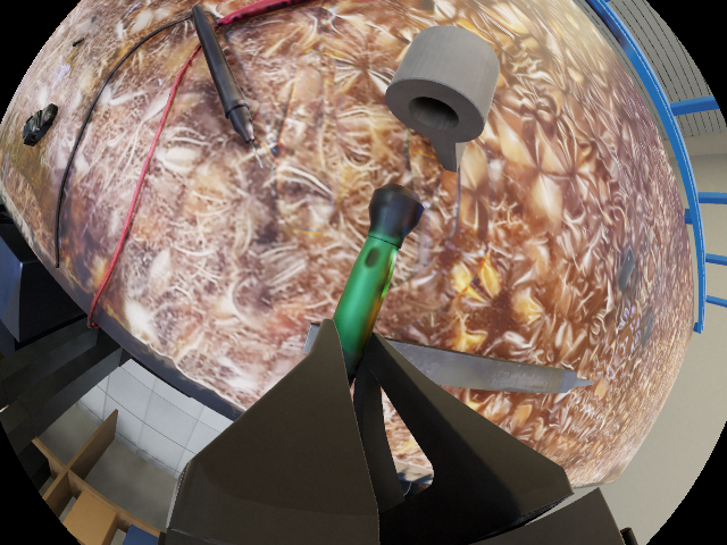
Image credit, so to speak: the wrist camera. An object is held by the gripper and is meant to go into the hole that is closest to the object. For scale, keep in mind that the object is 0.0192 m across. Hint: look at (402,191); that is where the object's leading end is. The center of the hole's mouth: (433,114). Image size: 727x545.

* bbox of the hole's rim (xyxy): [408, 96, 459, 129]
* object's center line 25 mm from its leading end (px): (378,256)
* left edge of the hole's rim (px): (408,104)
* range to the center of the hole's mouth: 12.0 cm
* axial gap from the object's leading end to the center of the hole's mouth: 39.5 mm
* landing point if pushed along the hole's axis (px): (436,108)
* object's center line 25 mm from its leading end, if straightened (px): (375,255)

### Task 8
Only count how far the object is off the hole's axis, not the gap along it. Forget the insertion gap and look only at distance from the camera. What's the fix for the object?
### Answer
Move it away from the camera.

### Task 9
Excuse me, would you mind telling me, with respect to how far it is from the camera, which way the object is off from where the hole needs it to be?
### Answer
Too near the camera

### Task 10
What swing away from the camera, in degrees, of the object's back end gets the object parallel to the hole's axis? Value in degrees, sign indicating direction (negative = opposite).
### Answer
0.8

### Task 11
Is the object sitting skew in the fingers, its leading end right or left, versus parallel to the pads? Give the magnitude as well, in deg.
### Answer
1.0° right

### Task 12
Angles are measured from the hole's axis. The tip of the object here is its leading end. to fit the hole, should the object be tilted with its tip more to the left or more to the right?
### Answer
right

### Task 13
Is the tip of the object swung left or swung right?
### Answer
It's swung left.
